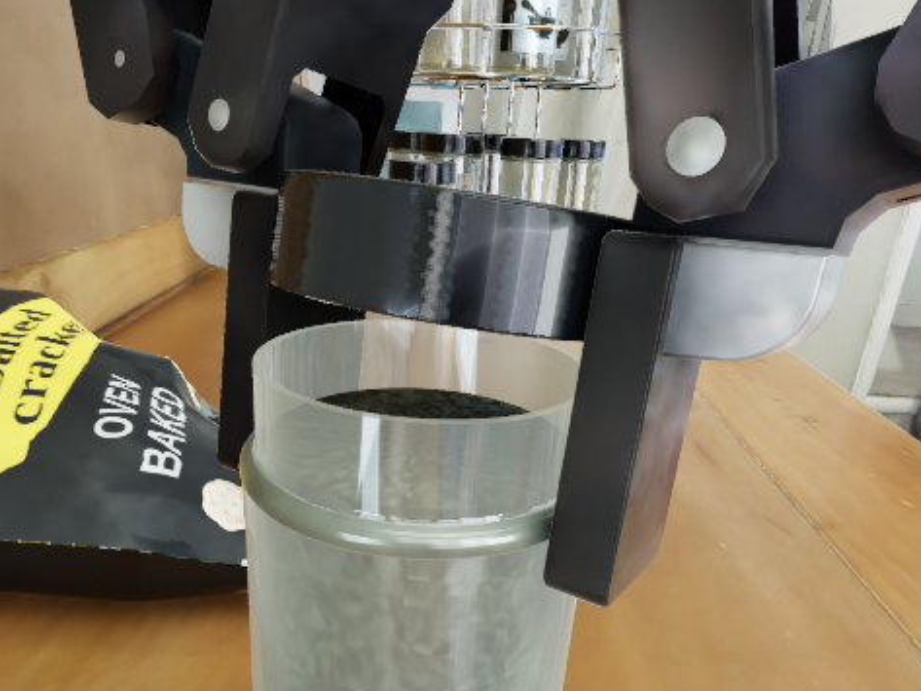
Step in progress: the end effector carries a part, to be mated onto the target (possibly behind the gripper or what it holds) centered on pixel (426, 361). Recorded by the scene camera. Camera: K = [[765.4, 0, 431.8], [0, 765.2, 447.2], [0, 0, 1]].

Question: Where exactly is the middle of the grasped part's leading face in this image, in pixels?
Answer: [455, 306]

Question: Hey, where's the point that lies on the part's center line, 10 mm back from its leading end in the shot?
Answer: [468, 222]

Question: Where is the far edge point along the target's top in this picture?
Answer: [430, 320]

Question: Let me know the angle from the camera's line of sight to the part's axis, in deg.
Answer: 85

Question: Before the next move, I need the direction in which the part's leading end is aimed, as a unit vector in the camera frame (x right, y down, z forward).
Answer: [-0.15, 0.95, 0.27]

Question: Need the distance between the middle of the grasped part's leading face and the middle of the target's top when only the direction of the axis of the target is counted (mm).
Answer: 5

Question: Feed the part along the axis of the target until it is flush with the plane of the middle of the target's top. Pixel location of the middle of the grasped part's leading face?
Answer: [452, 349]

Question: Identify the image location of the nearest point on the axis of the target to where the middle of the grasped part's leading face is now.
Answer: [428, 315]

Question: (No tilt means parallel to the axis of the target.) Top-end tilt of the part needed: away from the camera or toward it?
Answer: The top end needs tilting 8° toward the camera.

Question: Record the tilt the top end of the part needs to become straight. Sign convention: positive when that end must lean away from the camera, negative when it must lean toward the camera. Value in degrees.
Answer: -8°

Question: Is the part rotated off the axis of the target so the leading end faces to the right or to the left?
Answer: left

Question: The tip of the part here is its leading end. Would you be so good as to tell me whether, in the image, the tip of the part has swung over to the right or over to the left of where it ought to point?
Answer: It has swung 5° over to the left.

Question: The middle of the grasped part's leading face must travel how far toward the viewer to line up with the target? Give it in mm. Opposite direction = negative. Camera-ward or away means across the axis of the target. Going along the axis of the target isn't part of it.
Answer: +6

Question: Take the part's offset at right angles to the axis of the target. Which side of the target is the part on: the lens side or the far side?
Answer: the far side
